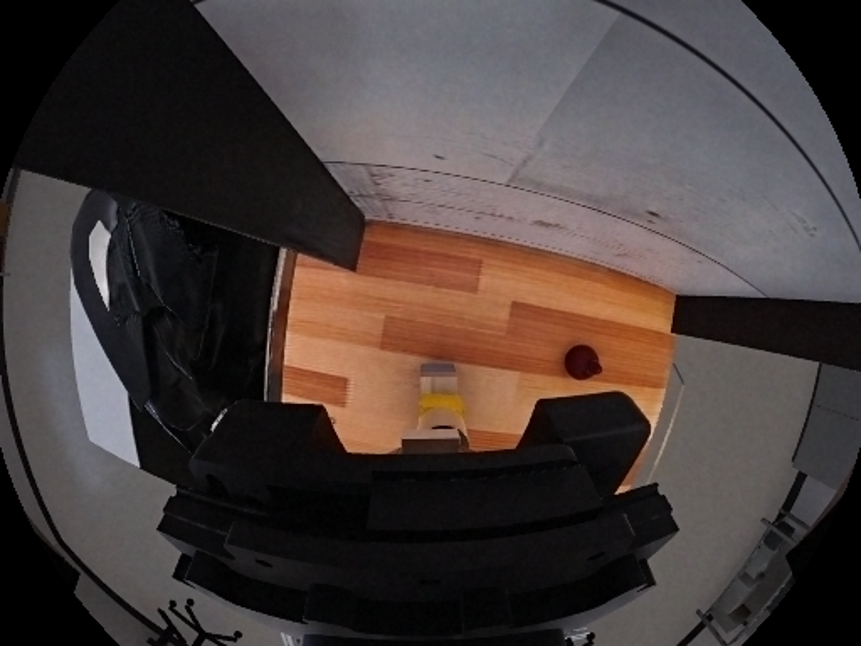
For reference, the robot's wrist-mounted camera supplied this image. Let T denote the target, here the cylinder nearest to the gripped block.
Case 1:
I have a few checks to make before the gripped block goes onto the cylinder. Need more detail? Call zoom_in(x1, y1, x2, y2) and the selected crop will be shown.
zoom_in(350, 370, 520, 540)
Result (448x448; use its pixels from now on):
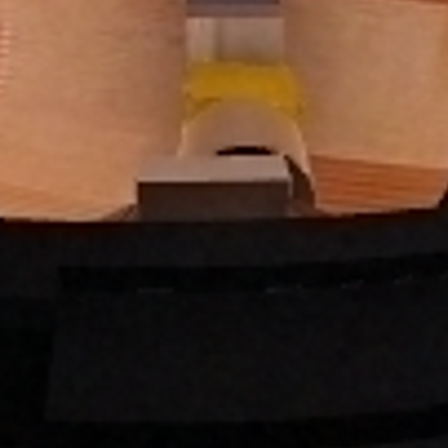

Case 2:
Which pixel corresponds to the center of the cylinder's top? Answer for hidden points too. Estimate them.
x=246, y=208

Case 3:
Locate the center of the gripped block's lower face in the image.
x=212, y=219

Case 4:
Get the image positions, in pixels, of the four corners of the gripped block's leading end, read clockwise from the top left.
x=139, y=155, x=283, y=153, x=282, y=276, x=144, y=279

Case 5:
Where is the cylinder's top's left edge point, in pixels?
x=174, y=211

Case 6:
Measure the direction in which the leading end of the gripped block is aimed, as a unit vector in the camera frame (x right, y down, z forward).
[-0.02, 0.00, 1.00]

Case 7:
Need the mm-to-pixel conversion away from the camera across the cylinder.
4.0

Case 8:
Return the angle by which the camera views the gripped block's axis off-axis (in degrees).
24 degrees

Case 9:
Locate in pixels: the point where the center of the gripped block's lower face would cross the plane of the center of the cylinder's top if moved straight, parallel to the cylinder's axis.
x=212, y=210

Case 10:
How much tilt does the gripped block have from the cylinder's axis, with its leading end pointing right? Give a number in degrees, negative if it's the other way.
-1

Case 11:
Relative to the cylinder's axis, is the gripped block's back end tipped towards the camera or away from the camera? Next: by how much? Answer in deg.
towards, 5 degrees

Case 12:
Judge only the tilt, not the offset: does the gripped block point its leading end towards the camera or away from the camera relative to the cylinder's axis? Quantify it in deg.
away, 5 degrees
